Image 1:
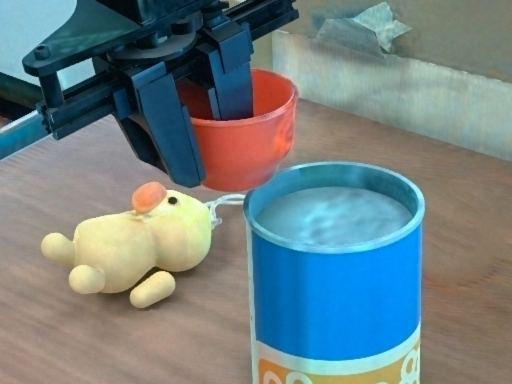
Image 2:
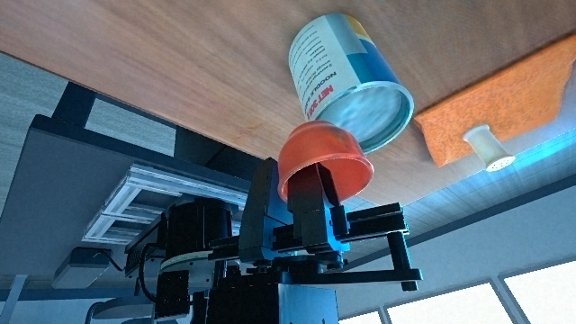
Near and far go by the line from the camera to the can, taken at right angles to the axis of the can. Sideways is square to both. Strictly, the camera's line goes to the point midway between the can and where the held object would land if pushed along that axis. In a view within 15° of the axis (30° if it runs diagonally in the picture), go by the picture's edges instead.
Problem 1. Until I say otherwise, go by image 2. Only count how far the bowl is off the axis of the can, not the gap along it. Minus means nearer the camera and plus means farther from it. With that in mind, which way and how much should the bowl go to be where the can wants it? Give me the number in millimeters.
+20.2 mm

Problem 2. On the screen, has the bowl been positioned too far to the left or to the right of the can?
It has been positioned too far to the left.

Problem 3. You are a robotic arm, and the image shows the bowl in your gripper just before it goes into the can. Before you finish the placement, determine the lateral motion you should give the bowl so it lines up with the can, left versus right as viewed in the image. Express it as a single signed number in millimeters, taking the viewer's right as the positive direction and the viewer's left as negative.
+28.0 mm

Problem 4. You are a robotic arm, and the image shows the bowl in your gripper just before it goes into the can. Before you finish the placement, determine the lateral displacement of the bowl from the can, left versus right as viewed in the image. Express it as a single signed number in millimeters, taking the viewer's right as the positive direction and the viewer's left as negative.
-28.0 mm
